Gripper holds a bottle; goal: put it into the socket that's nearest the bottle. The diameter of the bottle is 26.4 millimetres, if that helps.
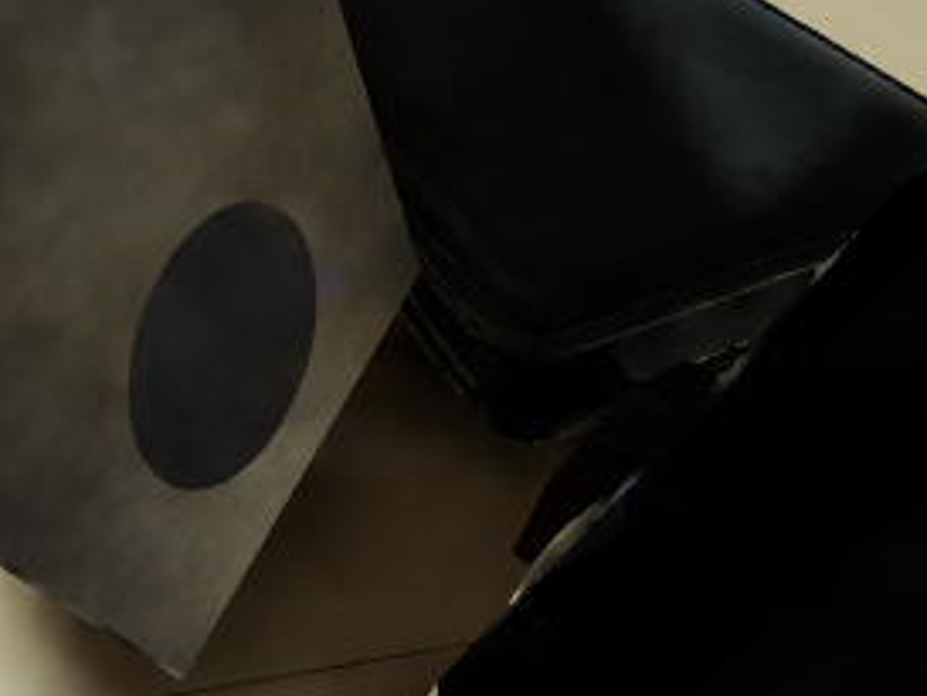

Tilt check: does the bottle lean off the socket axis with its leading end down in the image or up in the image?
Up
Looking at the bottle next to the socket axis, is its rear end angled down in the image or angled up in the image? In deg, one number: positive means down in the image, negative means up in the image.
+17
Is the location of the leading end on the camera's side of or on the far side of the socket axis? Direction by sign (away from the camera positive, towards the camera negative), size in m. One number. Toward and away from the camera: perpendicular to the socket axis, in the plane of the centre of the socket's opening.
+0.0005
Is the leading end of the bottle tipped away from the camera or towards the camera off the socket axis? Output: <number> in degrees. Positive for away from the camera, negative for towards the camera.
+4
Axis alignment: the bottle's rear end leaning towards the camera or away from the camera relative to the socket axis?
Towards
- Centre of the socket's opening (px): (234, 351)
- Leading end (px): (600, 469)
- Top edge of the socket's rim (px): (279, 208)
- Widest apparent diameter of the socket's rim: 299 px
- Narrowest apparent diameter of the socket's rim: 172 px
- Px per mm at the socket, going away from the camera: 5.9
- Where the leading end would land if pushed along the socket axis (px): (236, 353)
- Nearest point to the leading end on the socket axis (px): (600, 466)
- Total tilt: 17°
